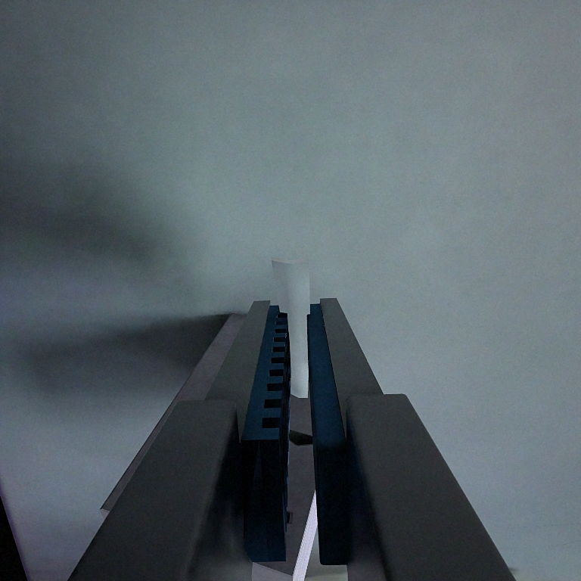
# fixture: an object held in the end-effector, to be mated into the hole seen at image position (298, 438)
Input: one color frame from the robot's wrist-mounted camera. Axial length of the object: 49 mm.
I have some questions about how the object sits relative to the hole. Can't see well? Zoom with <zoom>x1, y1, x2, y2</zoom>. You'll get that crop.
<zoom>220, 290, 420, 490</zoom>
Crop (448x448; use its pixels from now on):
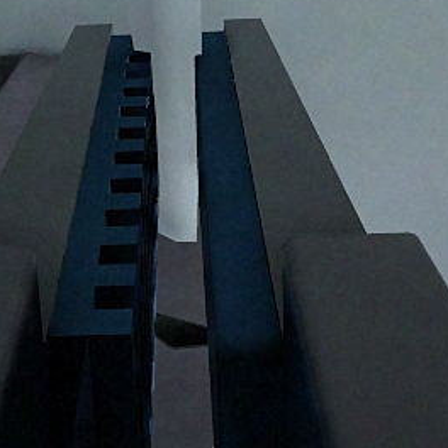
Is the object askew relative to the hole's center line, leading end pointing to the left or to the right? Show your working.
Leading end at (175, 235)
30 mm back along its center line: (164, 80)
If it were straight, that would be at (186, 30)
The difference has a component of 18.4 px to the left
At about 10.62 px/mm, that's 18.4 / 10.62 = 1.7 mm
Its back end leans asin(1.7 / 30) = 3° that way, so its leading end points to the right
Answer: right
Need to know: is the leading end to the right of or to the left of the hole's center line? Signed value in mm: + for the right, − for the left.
-0.4
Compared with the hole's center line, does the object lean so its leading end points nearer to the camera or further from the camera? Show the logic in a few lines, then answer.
If it were straight, the object would be seen about 40° from end-on
It's seen about 28° from end-on
Its back end leans 40 - 28 = 12° nearer to the camera, so its leading end points further from the camera
Answer: further
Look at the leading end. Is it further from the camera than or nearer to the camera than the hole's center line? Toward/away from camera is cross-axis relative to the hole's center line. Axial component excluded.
further
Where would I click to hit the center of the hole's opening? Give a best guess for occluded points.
(174, 333)
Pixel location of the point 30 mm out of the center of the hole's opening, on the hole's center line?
(184, 143)
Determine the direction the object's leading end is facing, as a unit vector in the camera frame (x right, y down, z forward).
[0.05, 0.66, 0.75]
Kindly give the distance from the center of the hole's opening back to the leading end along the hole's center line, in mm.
7.7 mm
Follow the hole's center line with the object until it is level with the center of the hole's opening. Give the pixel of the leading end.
(173, 278)
